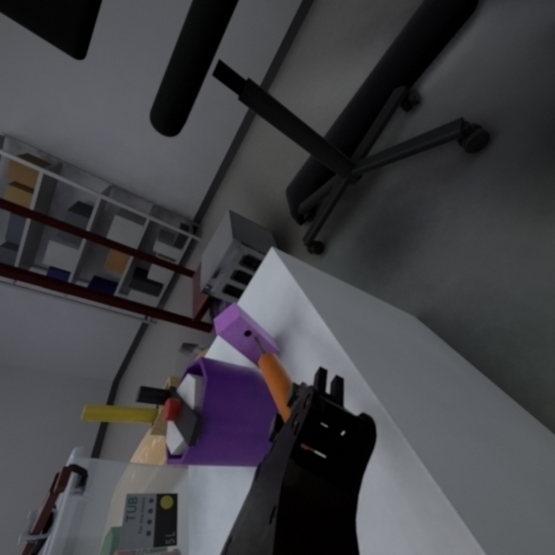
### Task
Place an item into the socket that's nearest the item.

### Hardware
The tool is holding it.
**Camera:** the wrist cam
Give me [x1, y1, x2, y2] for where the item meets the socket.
[200, 300, 300, 400]
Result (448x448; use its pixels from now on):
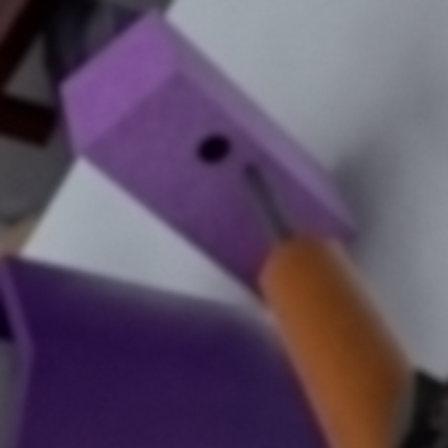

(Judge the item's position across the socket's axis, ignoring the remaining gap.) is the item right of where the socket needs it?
yes

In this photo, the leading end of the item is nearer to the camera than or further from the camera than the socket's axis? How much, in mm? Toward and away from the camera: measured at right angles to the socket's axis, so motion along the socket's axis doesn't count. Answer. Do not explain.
6 mm further

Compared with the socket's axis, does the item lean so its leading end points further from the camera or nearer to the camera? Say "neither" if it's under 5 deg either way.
Further
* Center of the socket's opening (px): [214, 149]
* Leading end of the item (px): [246, 165]
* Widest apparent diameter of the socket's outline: 35 px
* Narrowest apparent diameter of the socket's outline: 27 px
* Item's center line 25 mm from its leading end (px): [275, 220]
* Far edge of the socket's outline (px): [219, 161]
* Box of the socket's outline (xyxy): [197, 134, 230, 163]
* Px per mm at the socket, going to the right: 4.7
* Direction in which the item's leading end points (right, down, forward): [-0.31, -0.23, 0.92]
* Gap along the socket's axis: 2 mm
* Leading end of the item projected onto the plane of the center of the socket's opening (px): [245, 161]
